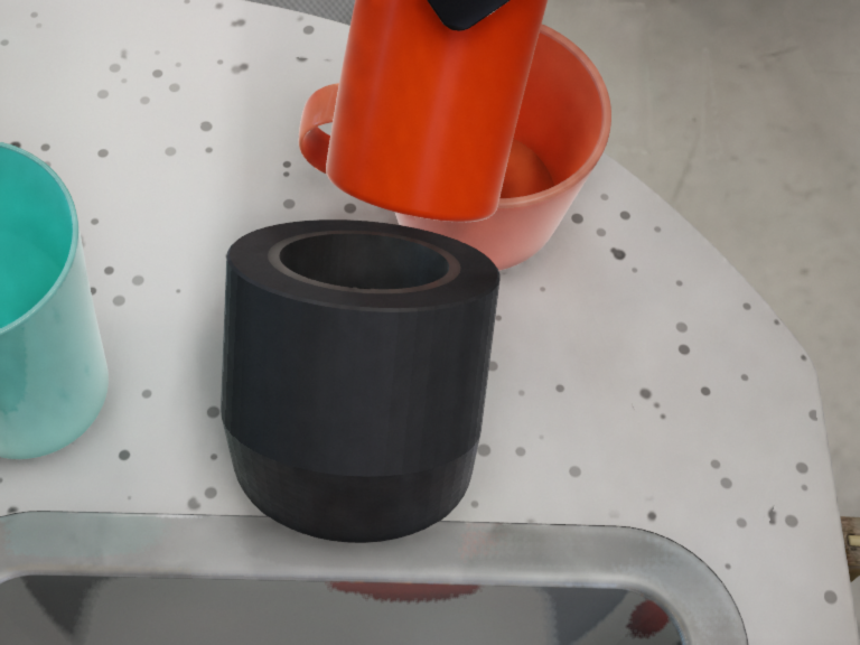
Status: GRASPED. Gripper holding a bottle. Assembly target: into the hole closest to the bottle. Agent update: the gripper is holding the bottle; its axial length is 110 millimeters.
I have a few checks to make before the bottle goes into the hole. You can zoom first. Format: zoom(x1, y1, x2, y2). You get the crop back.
zoom(180, 0, 690, 510)
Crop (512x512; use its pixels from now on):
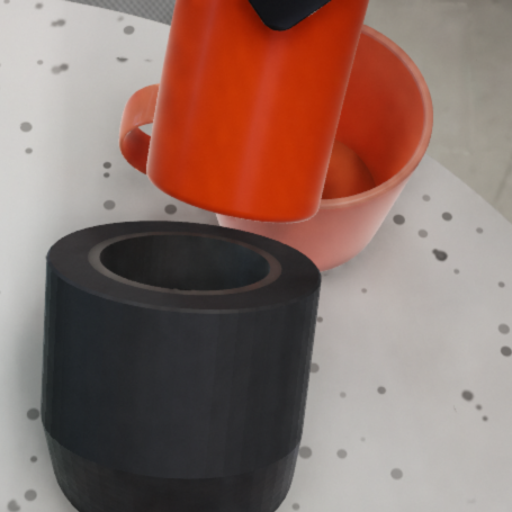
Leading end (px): (231, 195)
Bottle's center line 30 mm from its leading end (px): (267, 41)
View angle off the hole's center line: 71 degrees
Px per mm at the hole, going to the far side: 1.5
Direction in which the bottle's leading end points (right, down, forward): [-0.23, 0.91, 0.33]
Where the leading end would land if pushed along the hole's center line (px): (222, 288)
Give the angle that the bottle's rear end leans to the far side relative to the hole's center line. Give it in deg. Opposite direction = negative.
1
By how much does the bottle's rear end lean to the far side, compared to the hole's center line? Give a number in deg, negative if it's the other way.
1
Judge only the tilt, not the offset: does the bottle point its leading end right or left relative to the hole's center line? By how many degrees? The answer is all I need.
Left, 8 degrees
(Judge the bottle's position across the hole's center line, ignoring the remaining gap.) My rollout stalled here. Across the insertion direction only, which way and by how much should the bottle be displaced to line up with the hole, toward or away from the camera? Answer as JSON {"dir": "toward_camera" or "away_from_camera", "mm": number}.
{"dir": "away_from_camera", "mm": 15.0}
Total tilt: 8 degrees
